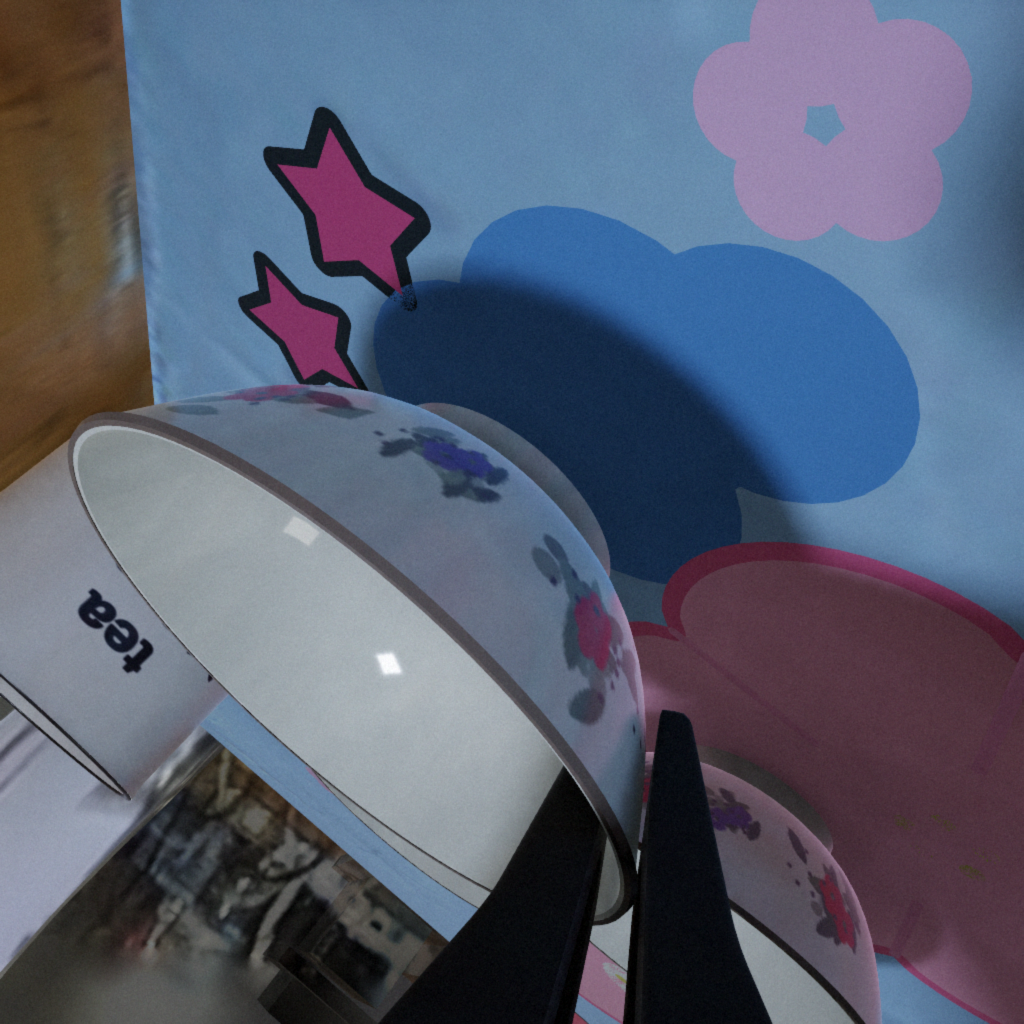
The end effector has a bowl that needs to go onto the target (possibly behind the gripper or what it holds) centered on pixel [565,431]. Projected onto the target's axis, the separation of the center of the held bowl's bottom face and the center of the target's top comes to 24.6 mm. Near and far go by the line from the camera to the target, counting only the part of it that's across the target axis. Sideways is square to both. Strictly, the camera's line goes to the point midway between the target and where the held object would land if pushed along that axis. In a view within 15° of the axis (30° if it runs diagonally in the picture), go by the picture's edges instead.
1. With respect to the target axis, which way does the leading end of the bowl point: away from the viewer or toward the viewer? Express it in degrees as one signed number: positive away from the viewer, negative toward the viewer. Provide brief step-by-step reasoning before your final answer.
Leading end at (496, 510)
30 mm back along its center line: (365, 656)
If it were straight, that would be at (365, 657)
The difference has a component of 0.8 px toward the viewer
At about 2.18 px/mm, that's 0.8 / 2.18 = 0.4 mm
Its tail end leans asin(0.4 / 30) = 1° that way, so its leading end points away from the viewer
Answer: 1
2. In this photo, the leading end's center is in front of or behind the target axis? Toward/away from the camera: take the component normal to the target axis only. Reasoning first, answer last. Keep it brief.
Leading end at (496, 510), target at (565, 431)
Gap along the axis ≈ 24.6 mm
Pushed straight on, it lands at (584, 410)
Its miss has a component of 29.1 px toward the viewer
Scale that way ≈ 3.52 px/mm
Offset = 29.1 / 3.52 = 8.3 mm
Answer: In front
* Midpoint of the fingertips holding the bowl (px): (638, 738)
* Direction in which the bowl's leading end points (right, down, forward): [0.57, -0.65, 0.49]
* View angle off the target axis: 55°
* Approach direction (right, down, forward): [0.58, -0.66, 0.48]
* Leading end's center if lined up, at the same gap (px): (479, 528)
